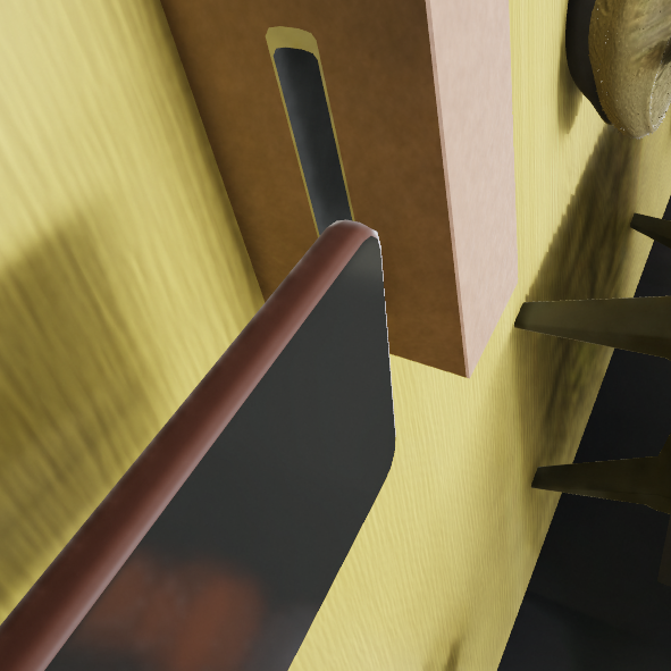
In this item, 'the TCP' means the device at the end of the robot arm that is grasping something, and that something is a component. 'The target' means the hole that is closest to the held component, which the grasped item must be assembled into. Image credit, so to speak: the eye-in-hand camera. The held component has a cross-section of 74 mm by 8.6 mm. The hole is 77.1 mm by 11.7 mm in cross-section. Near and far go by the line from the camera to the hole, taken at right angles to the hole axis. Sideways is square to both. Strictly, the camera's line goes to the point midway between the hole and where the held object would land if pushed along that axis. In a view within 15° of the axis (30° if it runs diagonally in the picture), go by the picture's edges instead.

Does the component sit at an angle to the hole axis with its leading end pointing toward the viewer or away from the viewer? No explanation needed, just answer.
away
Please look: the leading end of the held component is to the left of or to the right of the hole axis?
right
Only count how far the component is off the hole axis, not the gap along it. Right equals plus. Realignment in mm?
-30.7 mm
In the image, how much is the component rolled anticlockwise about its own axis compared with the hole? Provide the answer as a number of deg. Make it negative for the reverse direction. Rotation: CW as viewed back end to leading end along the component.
-1
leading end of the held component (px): [375, 342]
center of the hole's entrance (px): [325, 185]
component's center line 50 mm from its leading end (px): [260, 527]
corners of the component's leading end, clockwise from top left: [346, 217], [382, 224], [399, 445], [369, 436]
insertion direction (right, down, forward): [0.46, -0.65, 0.61]
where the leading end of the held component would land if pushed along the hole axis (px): [431, 250]
